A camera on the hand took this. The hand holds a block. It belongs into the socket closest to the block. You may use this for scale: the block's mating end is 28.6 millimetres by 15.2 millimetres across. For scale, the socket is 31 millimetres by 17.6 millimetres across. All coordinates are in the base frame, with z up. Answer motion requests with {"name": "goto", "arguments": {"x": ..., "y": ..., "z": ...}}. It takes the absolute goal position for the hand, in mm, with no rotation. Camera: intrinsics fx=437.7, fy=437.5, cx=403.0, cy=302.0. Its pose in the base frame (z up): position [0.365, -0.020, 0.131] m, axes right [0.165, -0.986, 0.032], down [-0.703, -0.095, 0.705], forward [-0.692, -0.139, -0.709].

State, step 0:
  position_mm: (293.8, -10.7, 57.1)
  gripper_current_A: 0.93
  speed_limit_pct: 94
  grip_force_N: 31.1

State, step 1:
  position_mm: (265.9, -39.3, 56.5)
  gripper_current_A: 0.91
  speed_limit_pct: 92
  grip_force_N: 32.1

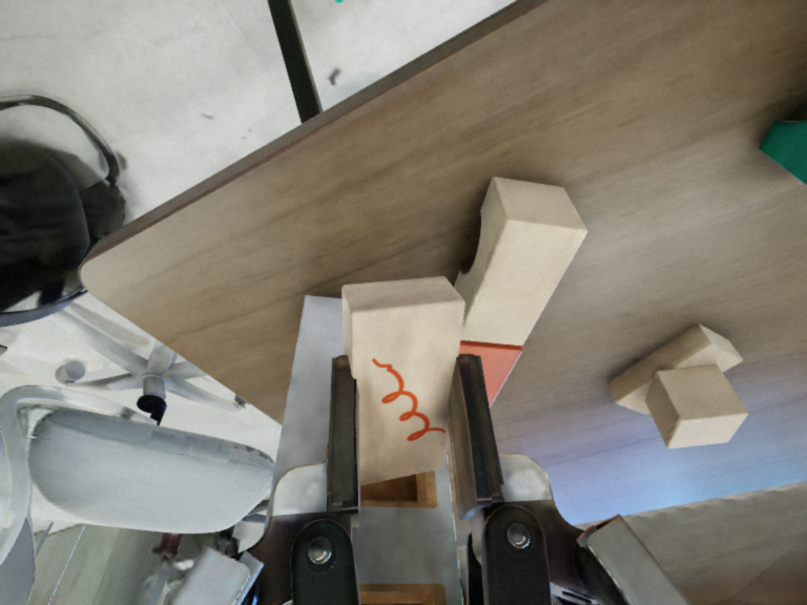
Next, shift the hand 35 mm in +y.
{"name": "goto", "arguments": {"x": 265.9, "y": -4.3, "z": 56.5}}
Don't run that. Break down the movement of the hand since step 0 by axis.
(-27.9, -28.6, -0.6)
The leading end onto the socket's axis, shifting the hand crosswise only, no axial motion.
{"name": "goto", "arguments": {"x": 265.9, "y": -36.4, "z": 55.8}}
